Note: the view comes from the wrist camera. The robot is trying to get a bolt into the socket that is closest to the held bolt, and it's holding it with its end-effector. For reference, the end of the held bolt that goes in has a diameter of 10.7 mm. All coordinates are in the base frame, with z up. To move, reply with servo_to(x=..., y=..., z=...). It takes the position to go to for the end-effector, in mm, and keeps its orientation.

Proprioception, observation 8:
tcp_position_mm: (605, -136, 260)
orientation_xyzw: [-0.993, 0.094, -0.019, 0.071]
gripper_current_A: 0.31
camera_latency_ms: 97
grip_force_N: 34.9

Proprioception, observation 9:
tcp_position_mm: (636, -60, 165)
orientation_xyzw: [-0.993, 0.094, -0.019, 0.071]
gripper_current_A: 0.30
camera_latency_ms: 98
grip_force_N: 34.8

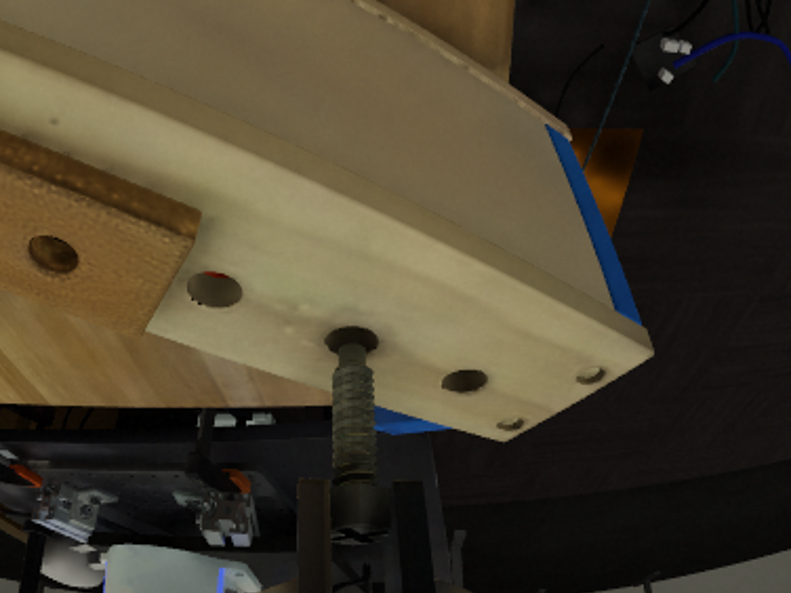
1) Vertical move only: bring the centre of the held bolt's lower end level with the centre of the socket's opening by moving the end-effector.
servo_to(x=636, y=-60, z=164)
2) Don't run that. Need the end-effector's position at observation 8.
(605, -136, 260)
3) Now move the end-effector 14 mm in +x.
servo_to(x=650, y=-60, z=165)
